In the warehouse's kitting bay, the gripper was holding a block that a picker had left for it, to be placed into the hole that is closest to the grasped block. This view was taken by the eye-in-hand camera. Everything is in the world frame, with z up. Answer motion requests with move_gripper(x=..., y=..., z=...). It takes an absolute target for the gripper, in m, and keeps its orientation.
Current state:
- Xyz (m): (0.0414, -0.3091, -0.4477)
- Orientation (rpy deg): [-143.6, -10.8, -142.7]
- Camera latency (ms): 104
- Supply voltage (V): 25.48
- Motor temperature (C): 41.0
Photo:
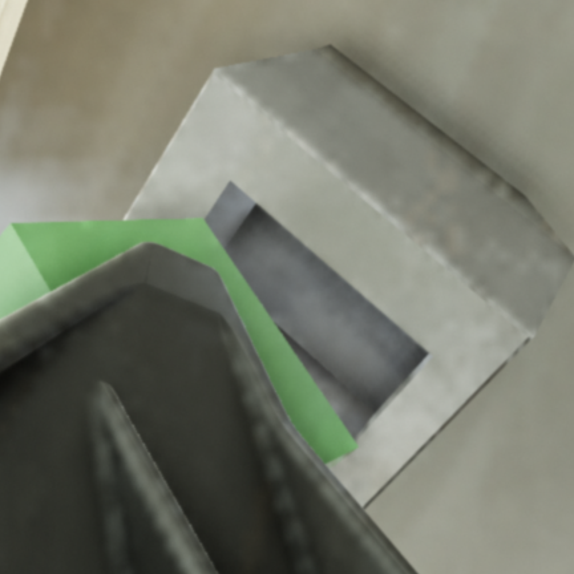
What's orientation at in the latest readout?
[-143.6, -10.8, -142.7]
